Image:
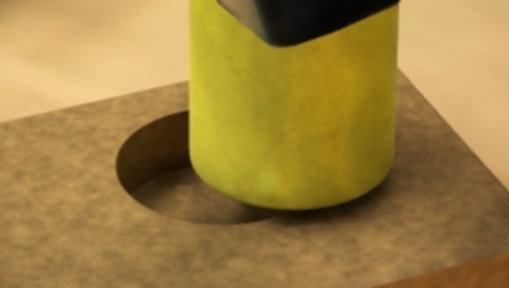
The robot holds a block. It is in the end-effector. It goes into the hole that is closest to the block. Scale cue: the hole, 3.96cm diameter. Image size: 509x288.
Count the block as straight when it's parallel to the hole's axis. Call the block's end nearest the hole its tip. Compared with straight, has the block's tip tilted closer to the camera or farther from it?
Closer to the camera.

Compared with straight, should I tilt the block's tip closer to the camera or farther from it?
Farther from the camera.

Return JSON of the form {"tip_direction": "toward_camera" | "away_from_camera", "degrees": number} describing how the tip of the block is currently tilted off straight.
{"tip_direction": "toward_camera", "degrees": 2}

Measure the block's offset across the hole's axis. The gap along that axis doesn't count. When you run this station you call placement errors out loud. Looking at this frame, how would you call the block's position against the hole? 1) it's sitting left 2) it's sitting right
2

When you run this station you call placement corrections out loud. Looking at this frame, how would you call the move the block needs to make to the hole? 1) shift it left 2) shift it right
1

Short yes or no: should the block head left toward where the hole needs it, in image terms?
Yes
